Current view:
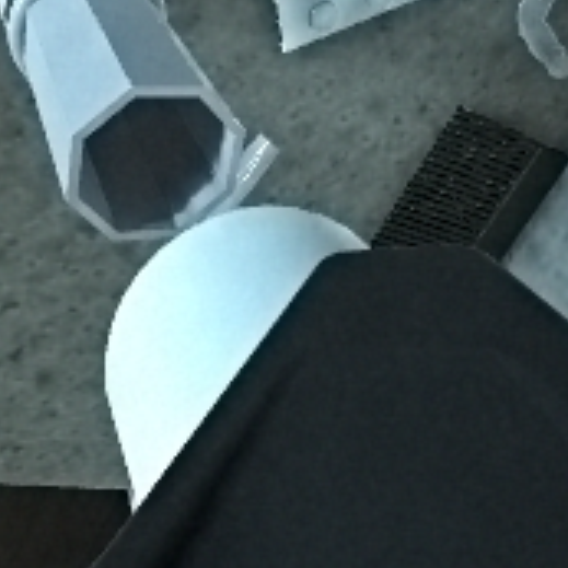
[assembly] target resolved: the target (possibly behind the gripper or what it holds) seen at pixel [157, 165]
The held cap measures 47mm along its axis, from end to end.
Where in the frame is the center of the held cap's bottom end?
(248, 335)
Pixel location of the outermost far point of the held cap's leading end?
(300, 436)
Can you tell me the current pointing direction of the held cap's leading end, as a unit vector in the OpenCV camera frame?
[-0.32, -0.25, 0.92]
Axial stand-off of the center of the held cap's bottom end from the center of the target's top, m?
0.0302 m
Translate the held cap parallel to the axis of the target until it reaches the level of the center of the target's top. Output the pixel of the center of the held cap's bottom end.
(169, 178)
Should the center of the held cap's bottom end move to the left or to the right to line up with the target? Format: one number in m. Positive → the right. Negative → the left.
-0.0005
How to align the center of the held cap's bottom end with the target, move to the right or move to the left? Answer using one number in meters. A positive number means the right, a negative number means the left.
-0.0005
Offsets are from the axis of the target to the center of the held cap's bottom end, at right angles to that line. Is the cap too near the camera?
No
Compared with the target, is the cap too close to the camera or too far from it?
Too far
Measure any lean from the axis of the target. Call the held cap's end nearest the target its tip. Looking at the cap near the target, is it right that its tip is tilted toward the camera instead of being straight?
No
